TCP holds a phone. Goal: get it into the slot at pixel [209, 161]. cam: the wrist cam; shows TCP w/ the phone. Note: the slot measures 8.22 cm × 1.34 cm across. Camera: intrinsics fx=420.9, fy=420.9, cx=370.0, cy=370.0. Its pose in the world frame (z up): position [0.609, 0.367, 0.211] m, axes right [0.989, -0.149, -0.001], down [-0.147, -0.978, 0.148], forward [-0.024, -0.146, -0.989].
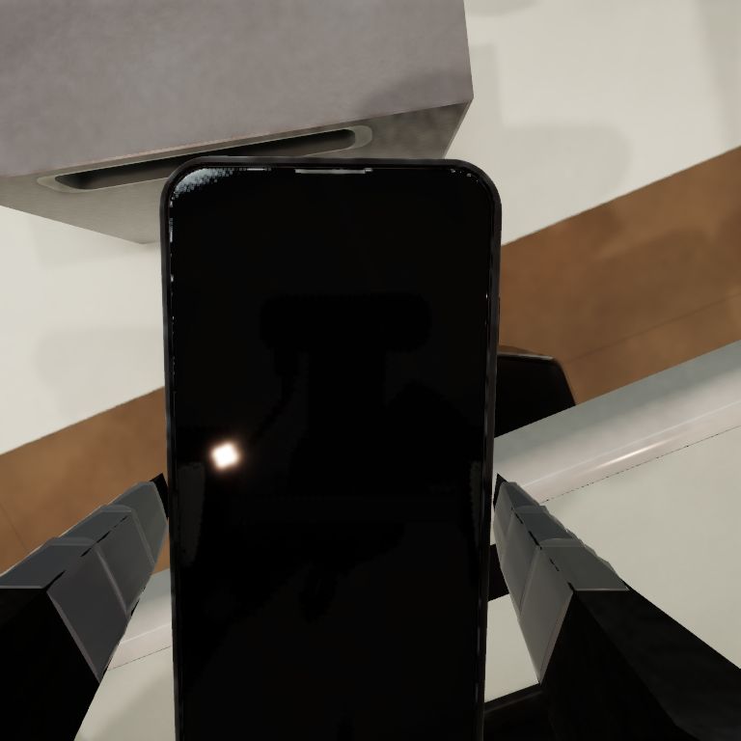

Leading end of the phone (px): (332, 161)
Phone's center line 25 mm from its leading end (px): (331, 268)
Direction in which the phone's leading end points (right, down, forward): [0.01, -1.00, -0.08]
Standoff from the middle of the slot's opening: 10.9 mm
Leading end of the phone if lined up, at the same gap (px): (217, 202)
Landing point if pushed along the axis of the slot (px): (324, 112)

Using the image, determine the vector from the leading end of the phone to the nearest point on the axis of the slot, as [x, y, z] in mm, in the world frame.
[-34.4, 0.0, -17.3]

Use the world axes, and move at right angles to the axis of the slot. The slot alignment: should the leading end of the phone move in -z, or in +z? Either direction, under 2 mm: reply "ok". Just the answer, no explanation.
-z

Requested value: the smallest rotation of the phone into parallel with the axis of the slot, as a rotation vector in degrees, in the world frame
[4, 0, 9]

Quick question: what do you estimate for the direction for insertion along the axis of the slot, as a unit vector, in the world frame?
[0.00, 1.00, 0.00]

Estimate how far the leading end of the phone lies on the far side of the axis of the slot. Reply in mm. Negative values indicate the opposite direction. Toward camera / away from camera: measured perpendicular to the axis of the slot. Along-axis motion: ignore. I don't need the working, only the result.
-23.2

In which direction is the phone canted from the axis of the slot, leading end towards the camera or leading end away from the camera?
Away

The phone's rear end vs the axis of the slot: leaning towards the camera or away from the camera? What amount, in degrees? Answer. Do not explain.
2 degrees towards

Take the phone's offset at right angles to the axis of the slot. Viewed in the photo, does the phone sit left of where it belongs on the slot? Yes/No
No

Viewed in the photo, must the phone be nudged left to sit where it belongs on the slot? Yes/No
Yes
